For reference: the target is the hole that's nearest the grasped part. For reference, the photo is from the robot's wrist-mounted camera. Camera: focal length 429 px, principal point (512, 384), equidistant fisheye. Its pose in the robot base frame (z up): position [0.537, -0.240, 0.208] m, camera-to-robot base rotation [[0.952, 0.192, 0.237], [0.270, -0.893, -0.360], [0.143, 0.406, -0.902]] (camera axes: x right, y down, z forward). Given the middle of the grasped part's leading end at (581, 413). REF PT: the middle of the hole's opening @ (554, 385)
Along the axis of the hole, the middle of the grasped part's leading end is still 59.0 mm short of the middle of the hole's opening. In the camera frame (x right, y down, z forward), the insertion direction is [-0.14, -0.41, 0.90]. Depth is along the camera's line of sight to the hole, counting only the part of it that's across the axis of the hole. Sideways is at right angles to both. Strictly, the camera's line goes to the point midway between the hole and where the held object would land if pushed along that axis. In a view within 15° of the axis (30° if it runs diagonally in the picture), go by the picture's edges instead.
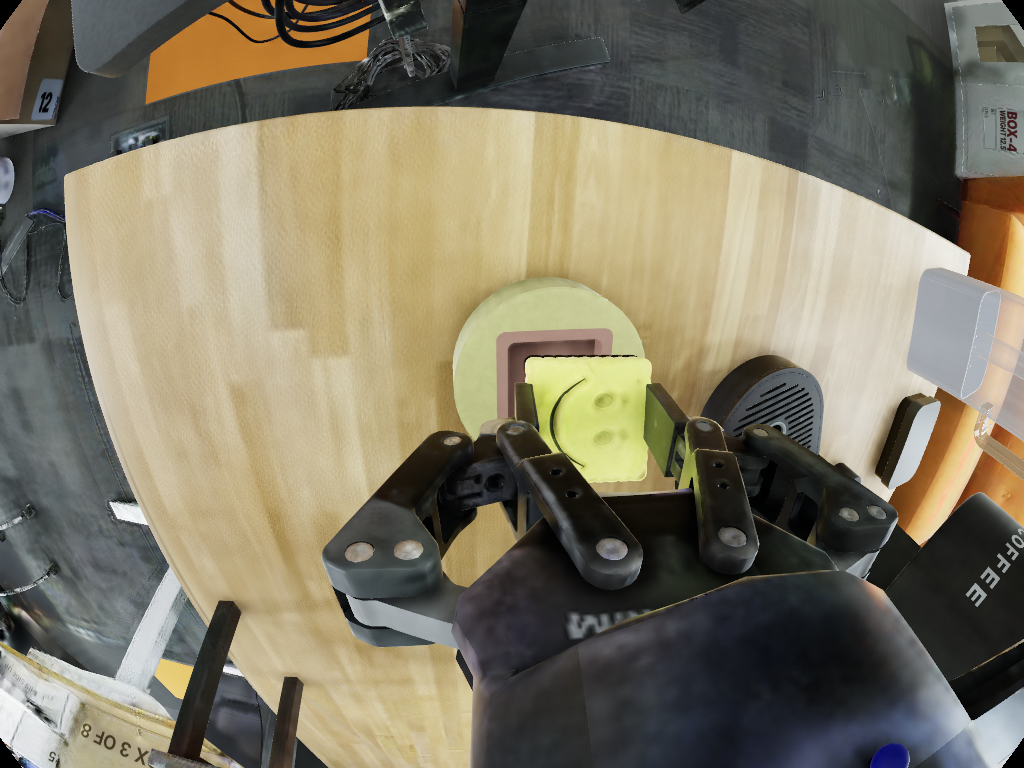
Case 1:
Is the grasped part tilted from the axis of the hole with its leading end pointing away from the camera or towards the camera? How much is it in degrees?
19 deg away

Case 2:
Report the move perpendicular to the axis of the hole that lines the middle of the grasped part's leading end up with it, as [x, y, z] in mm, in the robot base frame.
[5.9, -12.3, 0.0]

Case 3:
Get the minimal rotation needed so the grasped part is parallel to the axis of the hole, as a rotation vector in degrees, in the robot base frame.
[15, 12, 0]

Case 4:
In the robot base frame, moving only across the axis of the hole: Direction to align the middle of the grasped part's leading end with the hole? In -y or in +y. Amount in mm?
12.3 mm -y

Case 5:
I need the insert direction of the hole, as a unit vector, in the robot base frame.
[0.00, 0.00, -1.00]

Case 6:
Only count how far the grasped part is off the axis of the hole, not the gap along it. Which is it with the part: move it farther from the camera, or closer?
Move it farther from the camera, 12.8 mm.

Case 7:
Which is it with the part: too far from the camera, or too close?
Too close to the camera, 12.8 mm.
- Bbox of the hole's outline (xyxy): [507, 338, 602, 430]
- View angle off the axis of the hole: 28 deg
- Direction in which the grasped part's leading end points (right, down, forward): [0.00, -0.12, 0.99]
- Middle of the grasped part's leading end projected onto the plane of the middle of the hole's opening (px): (551, 364)
